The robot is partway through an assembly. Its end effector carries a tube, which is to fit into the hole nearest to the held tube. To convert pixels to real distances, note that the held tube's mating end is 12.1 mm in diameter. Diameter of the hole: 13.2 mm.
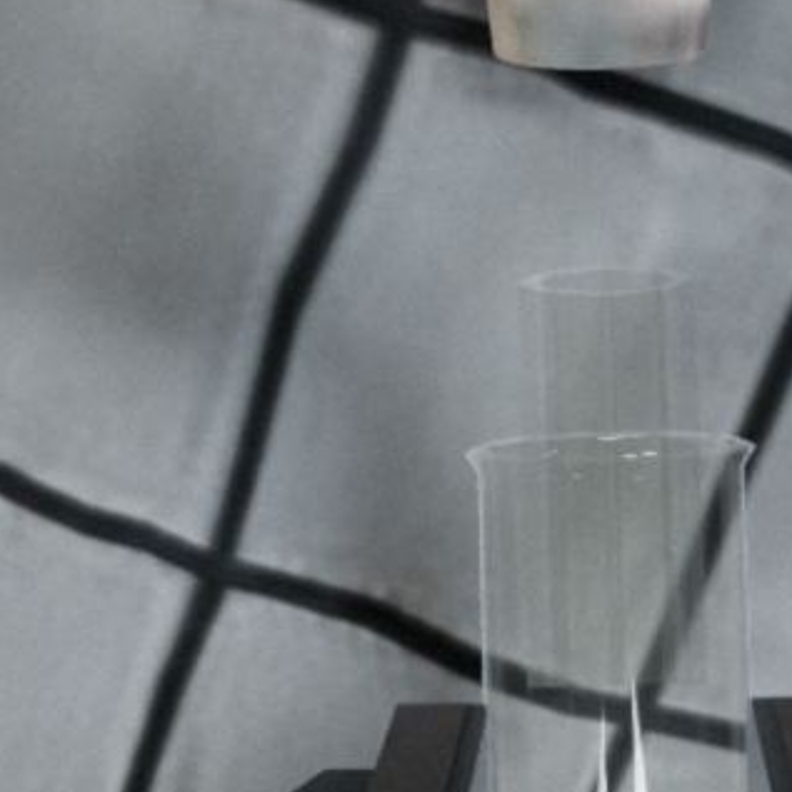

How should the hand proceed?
Swing the tube's rear end 24 degrees away from the camera, pivoting on its leading end. Shift the tube 2.2 mm toward the camera. Then push it straight in.
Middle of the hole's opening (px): (599, 55)
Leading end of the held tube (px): (605, 280)
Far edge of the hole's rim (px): (599, 41)
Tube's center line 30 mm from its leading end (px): (617, 693)
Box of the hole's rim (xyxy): [504, 42, 693, 68]
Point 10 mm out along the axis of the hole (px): (601, 195)
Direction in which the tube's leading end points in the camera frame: [-0.03, -0.99, 0.11]
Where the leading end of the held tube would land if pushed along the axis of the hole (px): (602, 50)
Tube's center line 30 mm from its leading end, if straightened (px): (611, 657)
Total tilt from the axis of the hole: 24 degrees
